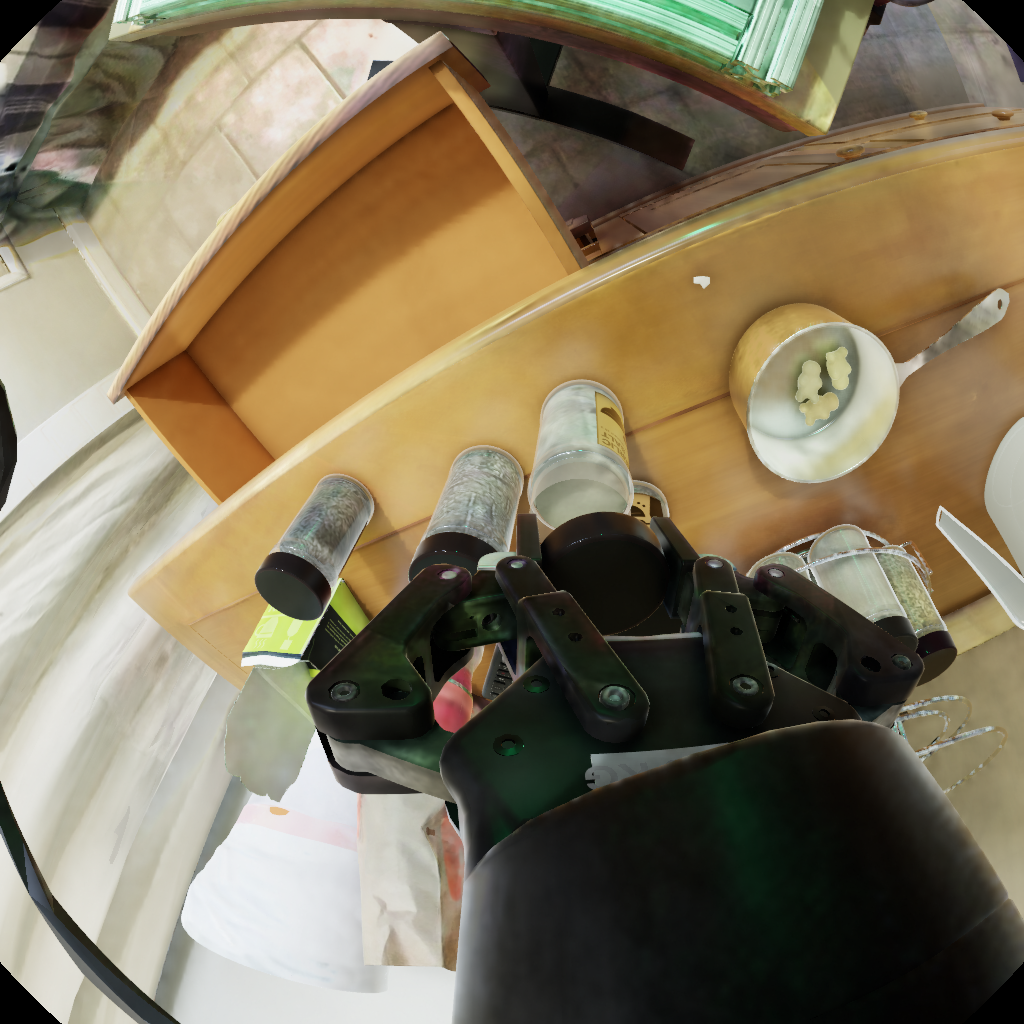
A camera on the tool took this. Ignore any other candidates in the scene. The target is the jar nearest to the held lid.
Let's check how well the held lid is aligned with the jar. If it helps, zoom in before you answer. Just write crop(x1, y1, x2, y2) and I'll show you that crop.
crop(440, 400, 700, 660)
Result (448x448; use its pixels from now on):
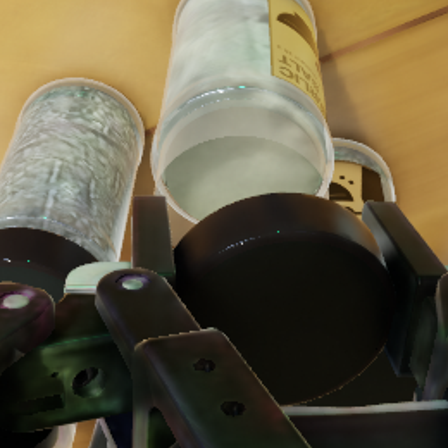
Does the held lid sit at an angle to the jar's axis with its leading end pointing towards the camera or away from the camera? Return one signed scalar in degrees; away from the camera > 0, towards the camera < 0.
6
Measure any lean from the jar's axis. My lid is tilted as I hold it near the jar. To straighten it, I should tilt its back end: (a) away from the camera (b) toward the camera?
a
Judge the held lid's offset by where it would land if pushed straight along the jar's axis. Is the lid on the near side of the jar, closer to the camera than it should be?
Yes
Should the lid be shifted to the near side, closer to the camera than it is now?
No
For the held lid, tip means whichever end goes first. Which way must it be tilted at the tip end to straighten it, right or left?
right
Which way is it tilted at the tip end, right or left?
left
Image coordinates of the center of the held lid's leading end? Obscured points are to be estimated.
(273, 286)
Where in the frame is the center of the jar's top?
(241, 172)
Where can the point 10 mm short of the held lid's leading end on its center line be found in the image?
(280, 319)
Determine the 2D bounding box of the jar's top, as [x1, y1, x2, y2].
[164, 107, 319, 231]
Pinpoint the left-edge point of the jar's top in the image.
(163, 172)
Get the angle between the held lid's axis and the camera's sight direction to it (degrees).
40
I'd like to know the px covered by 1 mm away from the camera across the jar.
3.4
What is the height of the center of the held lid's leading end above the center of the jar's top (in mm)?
38.5
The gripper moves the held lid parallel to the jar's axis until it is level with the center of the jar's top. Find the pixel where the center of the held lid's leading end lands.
(271, 169)
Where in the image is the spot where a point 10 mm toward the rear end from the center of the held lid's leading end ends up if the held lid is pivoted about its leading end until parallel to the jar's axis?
(273, 323)
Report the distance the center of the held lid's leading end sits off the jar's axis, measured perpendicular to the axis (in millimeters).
7.1
